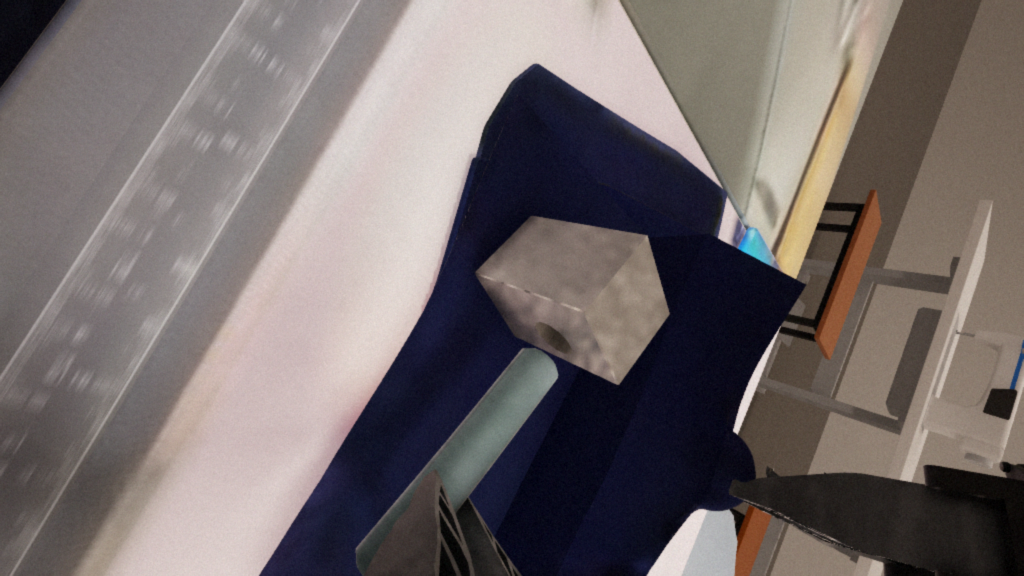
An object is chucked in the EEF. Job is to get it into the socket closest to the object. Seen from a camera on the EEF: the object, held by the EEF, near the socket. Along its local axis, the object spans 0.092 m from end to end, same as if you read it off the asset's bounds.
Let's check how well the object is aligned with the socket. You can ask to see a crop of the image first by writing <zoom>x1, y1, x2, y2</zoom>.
<zoom>420, 290, 640, 510</zoom>
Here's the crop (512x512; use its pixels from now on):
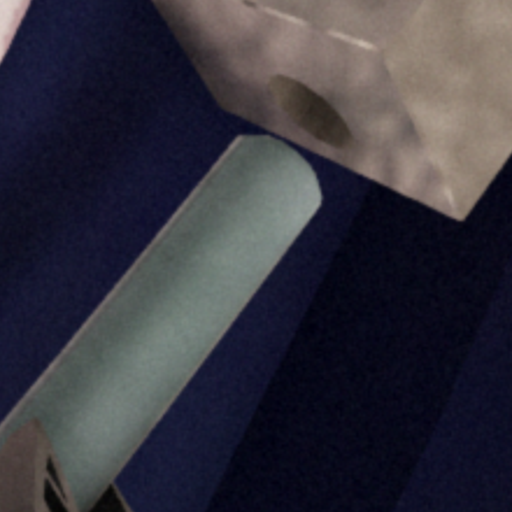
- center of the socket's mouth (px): (310, 112)
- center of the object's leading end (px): (288, 159)
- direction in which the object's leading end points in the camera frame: [0.62, -0.68, 0.39]
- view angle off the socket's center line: 70 degrees
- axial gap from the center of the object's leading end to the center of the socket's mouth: 9 mm
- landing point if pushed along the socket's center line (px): (321, 119)

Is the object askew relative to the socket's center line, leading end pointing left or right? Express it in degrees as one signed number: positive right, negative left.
-1
